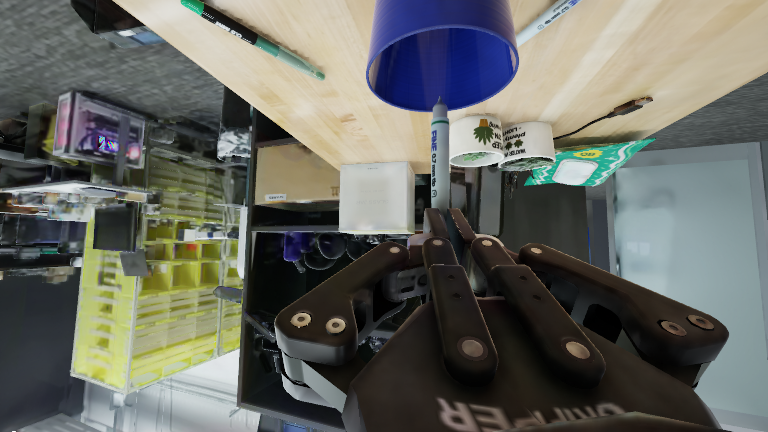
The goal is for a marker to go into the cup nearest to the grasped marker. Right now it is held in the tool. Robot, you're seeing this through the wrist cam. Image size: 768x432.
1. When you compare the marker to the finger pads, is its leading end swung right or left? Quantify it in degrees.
0 degrees

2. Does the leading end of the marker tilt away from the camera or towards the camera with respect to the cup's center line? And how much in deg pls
0 degrees

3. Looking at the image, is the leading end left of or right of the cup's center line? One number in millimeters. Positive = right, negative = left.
0.6

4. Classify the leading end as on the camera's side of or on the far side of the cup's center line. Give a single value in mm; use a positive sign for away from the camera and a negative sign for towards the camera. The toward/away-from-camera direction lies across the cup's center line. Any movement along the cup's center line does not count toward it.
11.6

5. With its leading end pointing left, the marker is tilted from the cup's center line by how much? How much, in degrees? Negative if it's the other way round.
0

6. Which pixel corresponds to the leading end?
(440, 96)

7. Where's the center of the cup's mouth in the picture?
(438, 79)

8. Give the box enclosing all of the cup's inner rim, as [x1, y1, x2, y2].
[368, 28, 515, 111]

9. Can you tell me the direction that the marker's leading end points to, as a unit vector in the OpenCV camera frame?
[0.02, -0.99, 0.10]

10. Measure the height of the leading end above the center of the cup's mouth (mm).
3.6 mm

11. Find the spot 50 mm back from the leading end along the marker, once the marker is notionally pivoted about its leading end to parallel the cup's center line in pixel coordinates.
(440, 178)

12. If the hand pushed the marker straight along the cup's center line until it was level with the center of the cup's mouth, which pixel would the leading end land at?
(440, 90)
